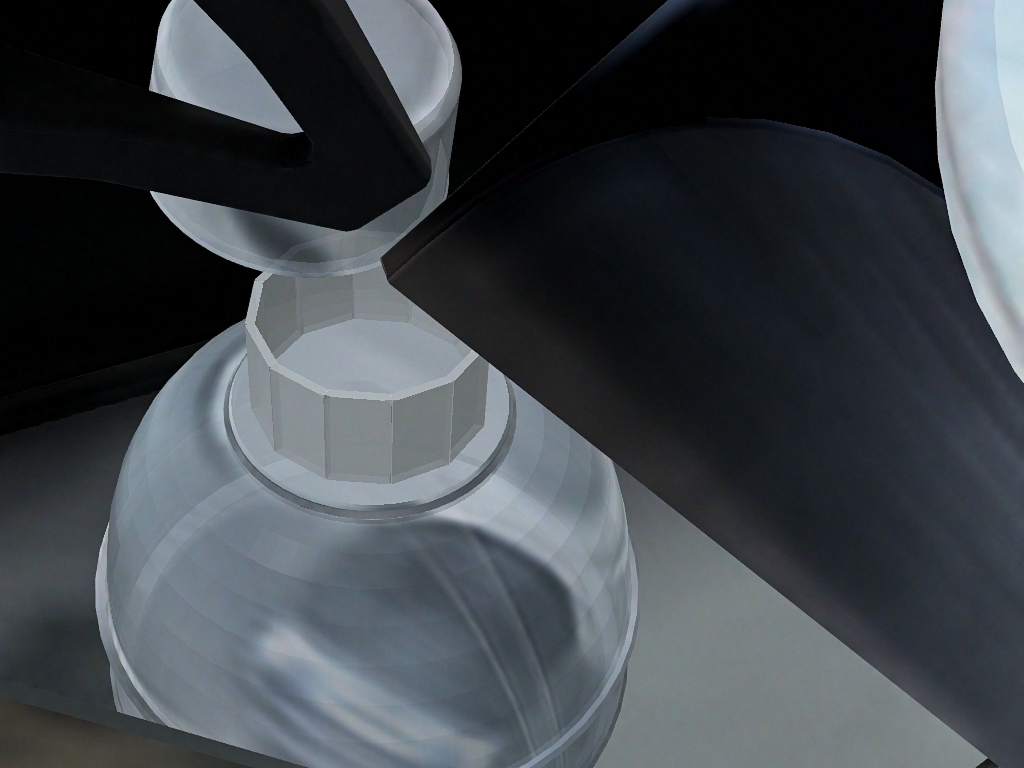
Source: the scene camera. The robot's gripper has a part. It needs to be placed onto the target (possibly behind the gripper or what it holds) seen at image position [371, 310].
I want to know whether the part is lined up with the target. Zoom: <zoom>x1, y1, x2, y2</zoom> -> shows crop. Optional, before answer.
<zoom>0, 0, 590, 590</zoom>
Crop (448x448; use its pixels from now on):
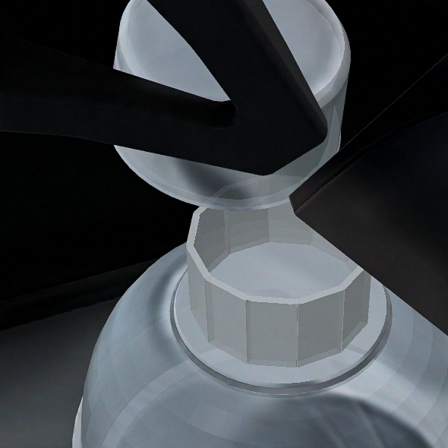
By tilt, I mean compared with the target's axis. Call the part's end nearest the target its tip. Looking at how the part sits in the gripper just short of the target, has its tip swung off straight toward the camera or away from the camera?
Its tip has swung 8° away from the camera.
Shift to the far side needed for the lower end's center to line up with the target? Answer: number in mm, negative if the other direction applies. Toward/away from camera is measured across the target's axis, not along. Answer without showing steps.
-6.0
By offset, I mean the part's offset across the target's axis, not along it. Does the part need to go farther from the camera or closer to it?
Closer to the camera, by 6.0 mm.
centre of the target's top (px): (281, 235)
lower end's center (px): (226, 119)
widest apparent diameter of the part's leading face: 237 px
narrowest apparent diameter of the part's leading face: 171 px
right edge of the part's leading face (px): (342, 129)
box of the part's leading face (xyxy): [105, 36, 340, 210]
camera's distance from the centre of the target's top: 24.7 cm
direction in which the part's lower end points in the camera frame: [-0.20, 0.59, 0.79]
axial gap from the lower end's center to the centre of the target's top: 23.7 mm
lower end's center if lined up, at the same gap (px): (282, 140)
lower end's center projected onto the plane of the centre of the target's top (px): (229, 215)
